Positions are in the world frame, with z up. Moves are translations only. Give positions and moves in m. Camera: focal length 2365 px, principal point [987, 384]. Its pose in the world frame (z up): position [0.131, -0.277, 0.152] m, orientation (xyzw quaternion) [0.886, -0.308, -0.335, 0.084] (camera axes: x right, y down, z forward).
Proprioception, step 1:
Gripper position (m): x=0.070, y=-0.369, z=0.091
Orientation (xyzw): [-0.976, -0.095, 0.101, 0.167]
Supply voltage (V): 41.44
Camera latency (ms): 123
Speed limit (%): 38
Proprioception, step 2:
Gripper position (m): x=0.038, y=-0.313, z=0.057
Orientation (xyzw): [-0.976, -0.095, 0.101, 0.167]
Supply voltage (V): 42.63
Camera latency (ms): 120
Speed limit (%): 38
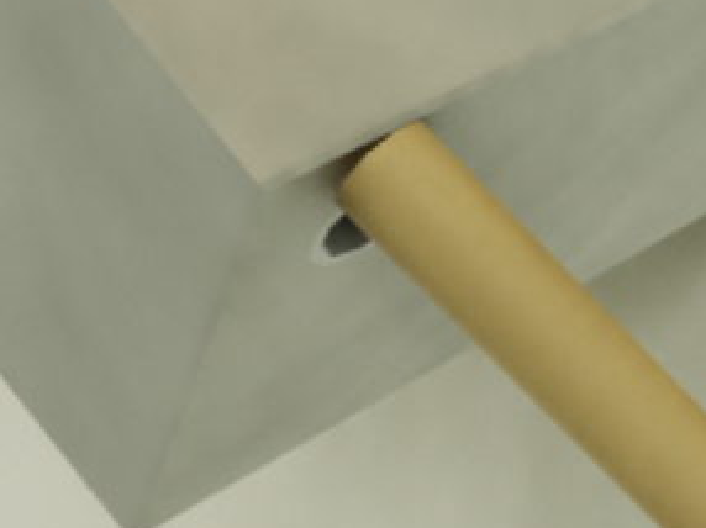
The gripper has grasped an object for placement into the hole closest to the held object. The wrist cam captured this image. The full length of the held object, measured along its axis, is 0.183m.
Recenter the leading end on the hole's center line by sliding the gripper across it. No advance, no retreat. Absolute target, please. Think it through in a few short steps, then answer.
Now at x=0.038, y=-0.313, z=0.057
Move by x=-0.007, y=-0.001, z=-0.004
x: 0.038 - 0.007 = 0.031
y: -0.313 - 0.001 = -0.314
z: 0.057 - 0.004 = 0.053
Answer: x=0.031, y=-0.314, z=0.053

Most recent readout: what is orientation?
[-0.976, -0.095, 0.101, 0.167]

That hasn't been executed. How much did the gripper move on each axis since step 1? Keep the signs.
x=-0.032, y=0.056, z=-0.034
